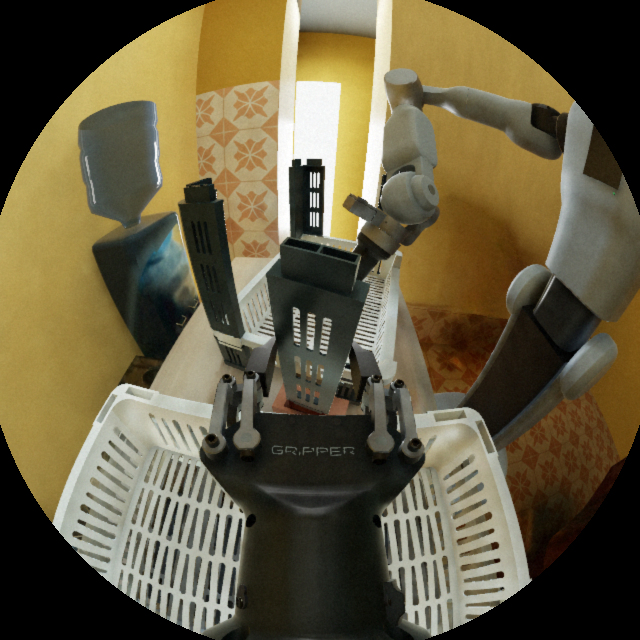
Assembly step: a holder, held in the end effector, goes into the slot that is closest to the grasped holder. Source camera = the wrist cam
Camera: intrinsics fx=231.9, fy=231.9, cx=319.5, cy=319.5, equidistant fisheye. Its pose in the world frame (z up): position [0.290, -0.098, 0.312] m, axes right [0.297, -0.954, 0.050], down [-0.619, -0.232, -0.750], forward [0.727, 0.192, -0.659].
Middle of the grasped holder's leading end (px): [308, 405]
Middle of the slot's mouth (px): [305, 407]
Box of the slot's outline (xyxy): [283, 396, 327, 419]
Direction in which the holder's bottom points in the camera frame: [-0.06, 0.63, 0.78]
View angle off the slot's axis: 27°
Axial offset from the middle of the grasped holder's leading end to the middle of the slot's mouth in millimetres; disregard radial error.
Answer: Can't tell exactly at this size: about 0 to 20 mm. A closer look would settle it.
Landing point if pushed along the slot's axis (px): [308, 408]
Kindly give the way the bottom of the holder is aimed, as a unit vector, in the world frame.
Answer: [0.16, 0.06, -0.99]
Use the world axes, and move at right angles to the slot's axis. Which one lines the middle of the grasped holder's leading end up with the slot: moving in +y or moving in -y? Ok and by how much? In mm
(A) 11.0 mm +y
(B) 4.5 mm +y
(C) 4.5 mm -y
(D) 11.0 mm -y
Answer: B
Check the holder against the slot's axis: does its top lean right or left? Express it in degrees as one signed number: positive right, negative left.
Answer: +1
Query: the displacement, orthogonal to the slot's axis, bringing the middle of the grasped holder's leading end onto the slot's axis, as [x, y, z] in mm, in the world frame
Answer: [-1.1, 4.5, 0.0]
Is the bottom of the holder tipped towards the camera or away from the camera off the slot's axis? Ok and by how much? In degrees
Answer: Away, 10°
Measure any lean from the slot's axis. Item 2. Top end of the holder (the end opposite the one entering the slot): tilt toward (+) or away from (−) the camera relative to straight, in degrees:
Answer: 10°
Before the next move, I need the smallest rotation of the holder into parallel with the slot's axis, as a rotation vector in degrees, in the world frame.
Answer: [-4, 9, 0]
